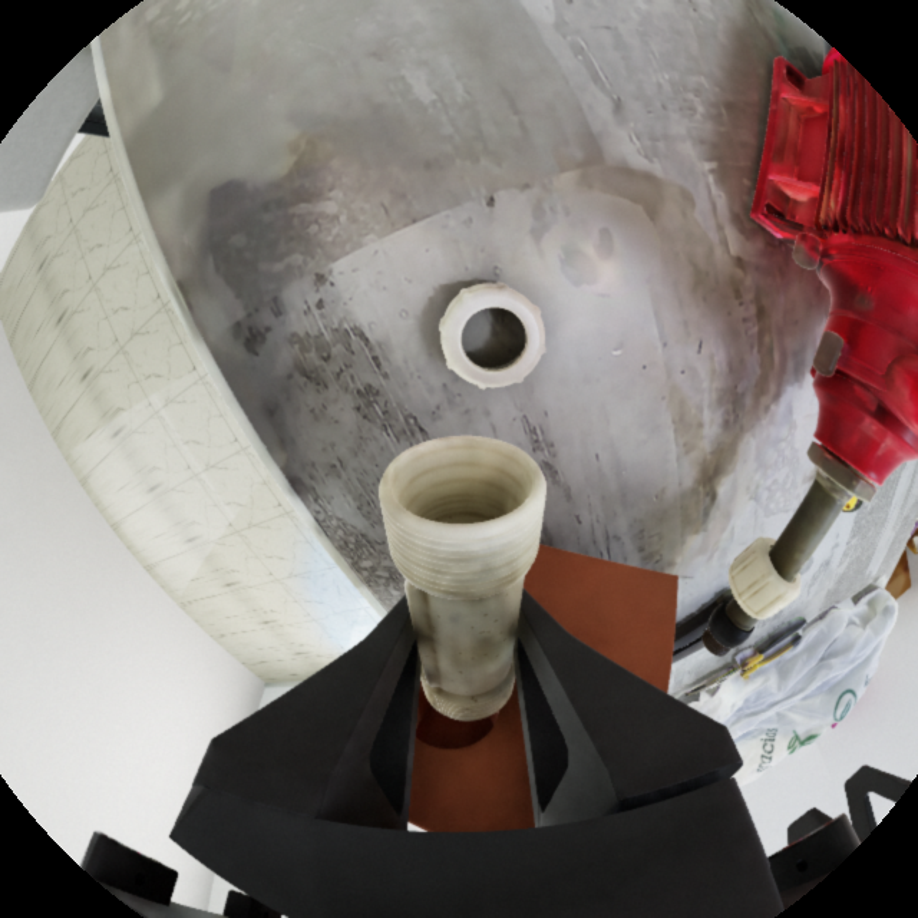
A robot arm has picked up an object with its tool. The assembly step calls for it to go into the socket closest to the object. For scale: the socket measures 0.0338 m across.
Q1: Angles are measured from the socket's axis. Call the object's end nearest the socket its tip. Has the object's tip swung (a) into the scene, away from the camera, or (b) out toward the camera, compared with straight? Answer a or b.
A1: a
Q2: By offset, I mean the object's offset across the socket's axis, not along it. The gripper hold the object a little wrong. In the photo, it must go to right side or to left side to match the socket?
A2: Left side
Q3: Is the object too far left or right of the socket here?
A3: right
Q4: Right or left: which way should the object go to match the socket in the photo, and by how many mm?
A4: Left, 6.9 mm
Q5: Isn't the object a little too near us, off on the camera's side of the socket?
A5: No
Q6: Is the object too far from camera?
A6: Yes
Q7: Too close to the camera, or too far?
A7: Too far.
